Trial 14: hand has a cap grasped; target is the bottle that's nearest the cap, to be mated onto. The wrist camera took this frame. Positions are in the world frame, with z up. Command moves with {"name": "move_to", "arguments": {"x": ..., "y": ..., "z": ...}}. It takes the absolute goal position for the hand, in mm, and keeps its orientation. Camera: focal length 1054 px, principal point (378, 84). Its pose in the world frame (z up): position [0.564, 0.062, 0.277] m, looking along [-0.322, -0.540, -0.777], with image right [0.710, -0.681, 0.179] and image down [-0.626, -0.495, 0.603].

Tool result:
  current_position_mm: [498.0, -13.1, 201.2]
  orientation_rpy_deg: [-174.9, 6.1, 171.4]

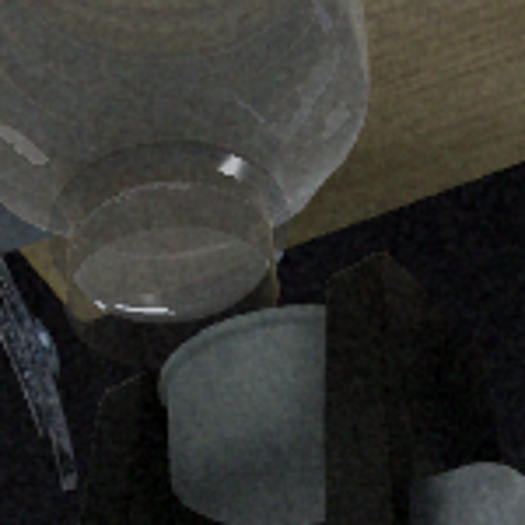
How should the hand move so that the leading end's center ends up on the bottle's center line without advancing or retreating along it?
{"name": "move_to", "arguments": {"x": 489.4, "y": -4.2, "z": 201.2}}
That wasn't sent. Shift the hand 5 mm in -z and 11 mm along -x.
{"name": "move_to", "arguments": {"x": 487.0, "y": -13.1, "z": 196.2}}
